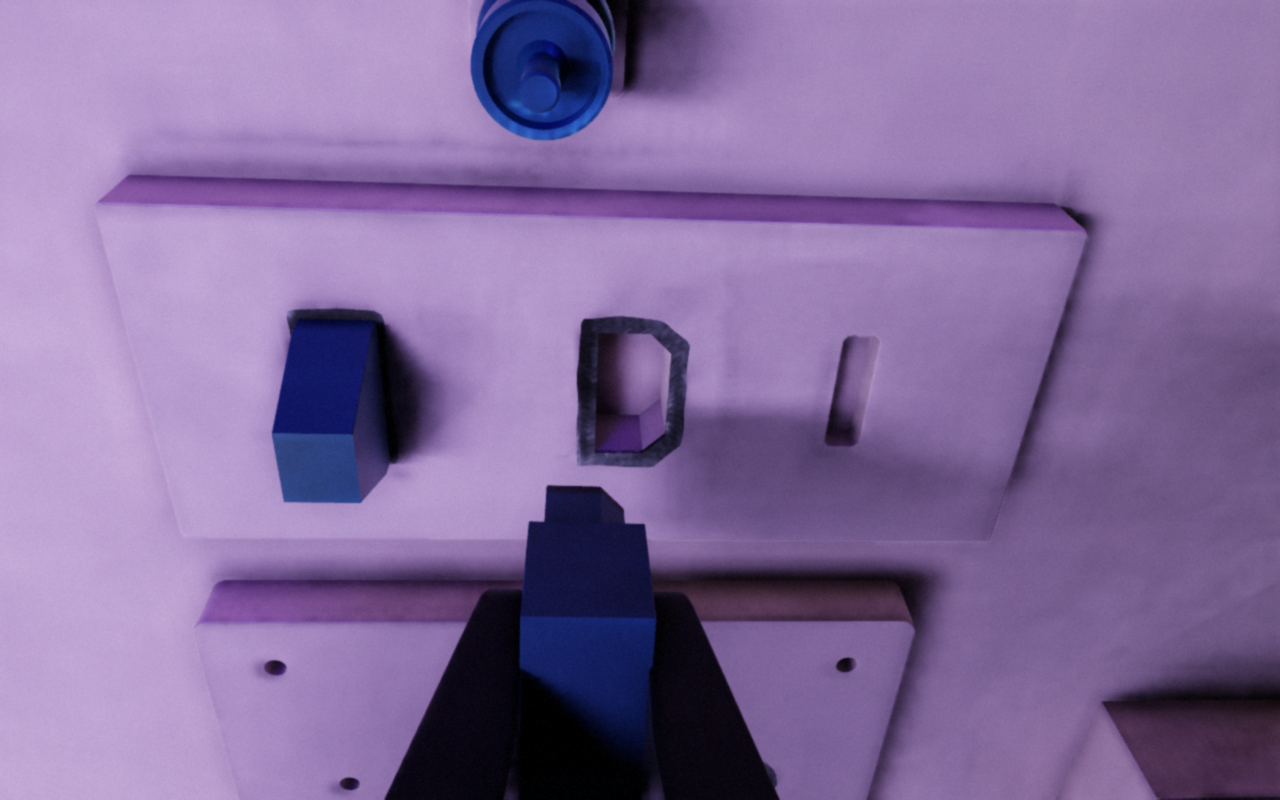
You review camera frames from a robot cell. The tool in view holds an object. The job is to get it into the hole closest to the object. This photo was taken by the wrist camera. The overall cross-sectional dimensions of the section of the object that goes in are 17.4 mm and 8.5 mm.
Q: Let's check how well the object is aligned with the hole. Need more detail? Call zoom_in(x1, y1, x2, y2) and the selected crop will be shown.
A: zoom_in(200, 50, 950, 800)
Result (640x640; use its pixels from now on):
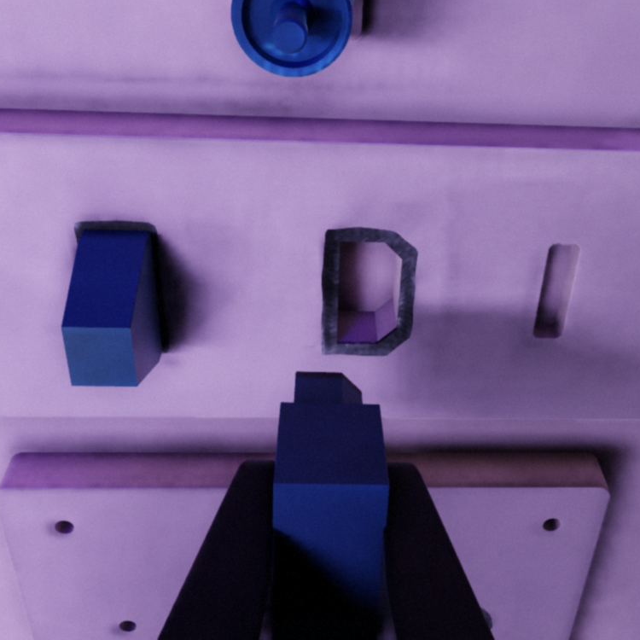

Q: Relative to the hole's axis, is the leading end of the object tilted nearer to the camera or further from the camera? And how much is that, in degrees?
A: 8.7 deg further

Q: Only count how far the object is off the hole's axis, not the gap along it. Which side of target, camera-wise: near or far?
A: Far.

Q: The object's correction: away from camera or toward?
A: Toward the camera.

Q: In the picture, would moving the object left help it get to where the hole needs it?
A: No

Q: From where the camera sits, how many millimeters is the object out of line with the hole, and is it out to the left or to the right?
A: 6.8 mm, to the left

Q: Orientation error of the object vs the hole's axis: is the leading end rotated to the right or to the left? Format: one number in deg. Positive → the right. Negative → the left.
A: -0.4

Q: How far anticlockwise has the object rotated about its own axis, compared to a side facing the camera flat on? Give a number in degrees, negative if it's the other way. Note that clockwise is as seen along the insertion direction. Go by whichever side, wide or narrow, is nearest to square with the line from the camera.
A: -2.4
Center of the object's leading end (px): (326, 430)
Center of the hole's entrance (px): (369, 295)
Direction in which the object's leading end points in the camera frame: [-0.06, -0.41, 0.91]
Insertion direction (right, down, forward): [-0.05, -0.54, 0.84]
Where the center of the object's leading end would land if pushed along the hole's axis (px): (326, 325)
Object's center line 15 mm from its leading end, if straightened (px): (327, 517)
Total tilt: 8.7 deg
